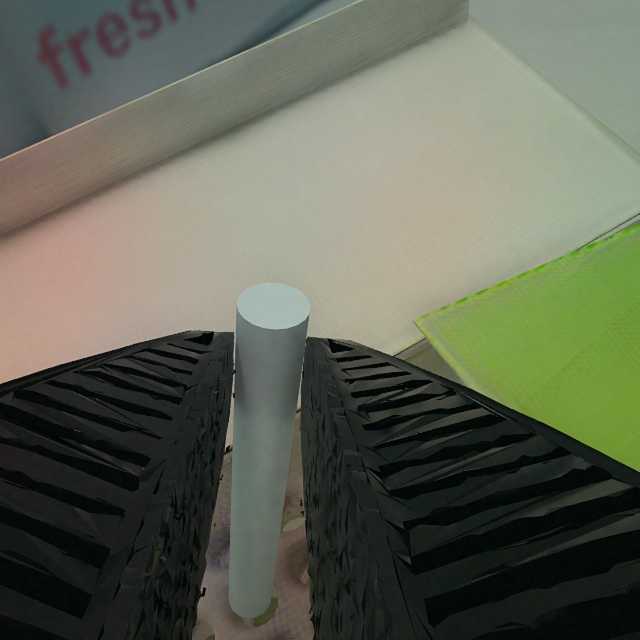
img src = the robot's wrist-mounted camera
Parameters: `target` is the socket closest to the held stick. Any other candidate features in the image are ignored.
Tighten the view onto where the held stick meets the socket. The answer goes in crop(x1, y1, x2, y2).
crop(150, 470, 320, 640)
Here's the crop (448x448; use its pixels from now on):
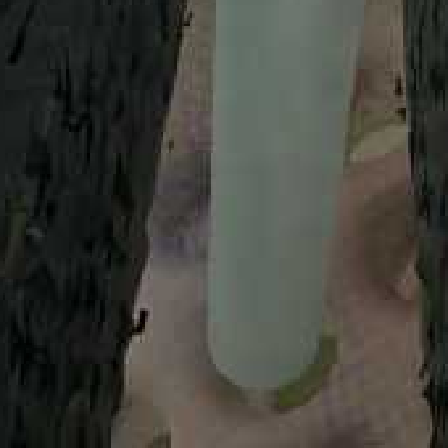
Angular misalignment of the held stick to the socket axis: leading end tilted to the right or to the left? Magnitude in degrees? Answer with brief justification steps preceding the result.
Leading end at (263, 338)
30 mm back along its center line: (283, 93)
If it were straight, that would be at (156, 232)
The difference has a component of 109.0 px to the right
At about 17.01 px/mm, that's 109.0 / 17.01 = 6.4 mm
Its rear end leans asin(6.4 / 30) = 12° that way, so its leading end points to the left
=> Left, 12 deg
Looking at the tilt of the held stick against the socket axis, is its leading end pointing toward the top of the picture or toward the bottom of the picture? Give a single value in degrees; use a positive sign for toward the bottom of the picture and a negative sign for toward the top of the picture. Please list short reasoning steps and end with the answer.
Leading end at (263, 338)
30 mm back along its center line: (283, 93)
If it were straight, that would be at (156, 232)
The difference has a component of 144.4 px toward the top of the picture
At about 17.57 px/mm, that's 144.4 / 17.57 = 8.2 mm
Its rear end leans asin(8.2 / 30) = 16° that way, so its leading end points toward the bottom of the picture
=> 16
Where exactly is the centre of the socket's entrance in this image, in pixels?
(278, 347)
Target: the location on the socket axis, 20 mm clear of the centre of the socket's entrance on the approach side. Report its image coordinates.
(217, 286)
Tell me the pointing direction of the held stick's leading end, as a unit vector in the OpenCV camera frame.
[-0.11, 0.76, 0.64]
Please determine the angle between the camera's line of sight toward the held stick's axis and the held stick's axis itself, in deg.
26 deg
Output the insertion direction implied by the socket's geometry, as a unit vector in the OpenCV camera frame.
[0.11, 0.55, 0.83]
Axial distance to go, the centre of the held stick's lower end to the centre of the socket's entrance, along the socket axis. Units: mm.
4.5 mm
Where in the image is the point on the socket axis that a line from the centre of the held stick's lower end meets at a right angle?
(266, 335)
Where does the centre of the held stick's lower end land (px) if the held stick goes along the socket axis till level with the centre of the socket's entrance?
(275, 350)
